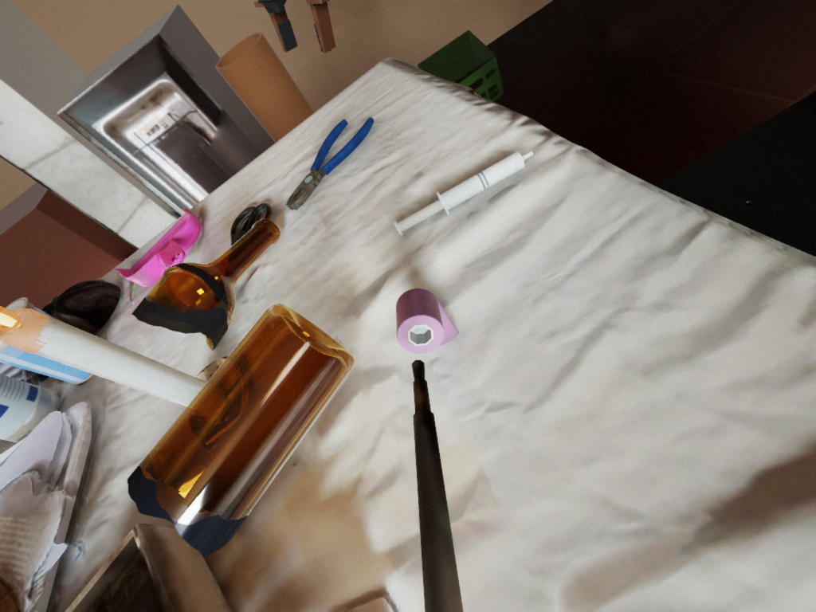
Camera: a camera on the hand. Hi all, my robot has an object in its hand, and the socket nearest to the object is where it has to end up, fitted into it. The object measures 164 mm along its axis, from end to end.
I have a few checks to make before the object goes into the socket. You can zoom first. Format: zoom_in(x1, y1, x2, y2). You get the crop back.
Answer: zoom_in(360, 300, 470, 410)
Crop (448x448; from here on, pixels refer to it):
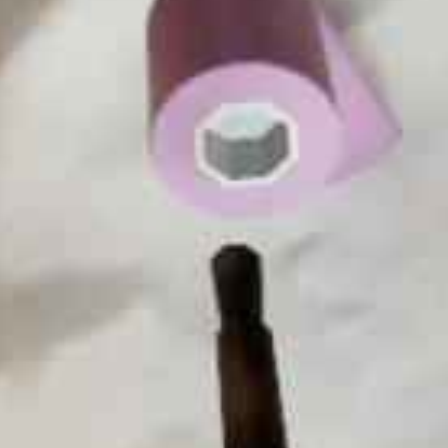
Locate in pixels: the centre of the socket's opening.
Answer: [246, 144]
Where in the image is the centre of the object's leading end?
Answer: [235, 263]
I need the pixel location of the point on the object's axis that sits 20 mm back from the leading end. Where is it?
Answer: [244, 342]
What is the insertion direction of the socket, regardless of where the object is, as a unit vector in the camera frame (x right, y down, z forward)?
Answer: [-0.04, -0.52, 0.85]
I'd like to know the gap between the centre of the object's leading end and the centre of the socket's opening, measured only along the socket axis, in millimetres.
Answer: 25.4 mm
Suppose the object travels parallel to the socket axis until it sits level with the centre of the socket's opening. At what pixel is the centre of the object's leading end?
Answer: [223, 147]
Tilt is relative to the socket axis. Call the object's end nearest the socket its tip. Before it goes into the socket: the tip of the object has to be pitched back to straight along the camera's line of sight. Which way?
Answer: Toward the lens
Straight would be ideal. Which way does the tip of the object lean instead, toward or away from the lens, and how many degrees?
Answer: Away from the lens, 13°
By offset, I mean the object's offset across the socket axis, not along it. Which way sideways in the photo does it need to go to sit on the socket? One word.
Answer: right
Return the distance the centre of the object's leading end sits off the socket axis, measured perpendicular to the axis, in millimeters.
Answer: 3.2 mm
